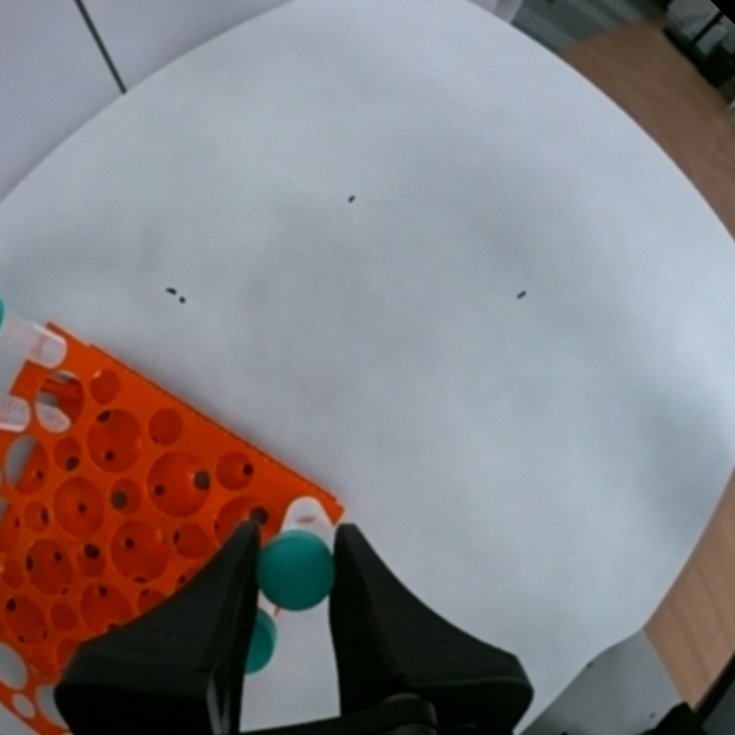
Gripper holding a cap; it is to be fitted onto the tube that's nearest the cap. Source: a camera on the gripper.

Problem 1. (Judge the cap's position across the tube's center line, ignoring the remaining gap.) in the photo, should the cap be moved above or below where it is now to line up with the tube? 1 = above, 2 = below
1
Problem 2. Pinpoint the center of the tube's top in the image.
(308, 544)
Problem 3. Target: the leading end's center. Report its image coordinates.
(295, 566)
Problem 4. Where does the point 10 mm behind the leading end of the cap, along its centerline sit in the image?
(295, 574)
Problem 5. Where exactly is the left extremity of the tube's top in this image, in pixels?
(277, 544)
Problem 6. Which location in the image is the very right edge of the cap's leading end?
(333, 566)
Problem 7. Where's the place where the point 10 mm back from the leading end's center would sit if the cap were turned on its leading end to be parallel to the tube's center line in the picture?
(295, 575)
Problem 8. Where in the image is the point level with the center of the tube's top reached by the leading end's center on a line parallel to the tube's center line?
(295, 566)
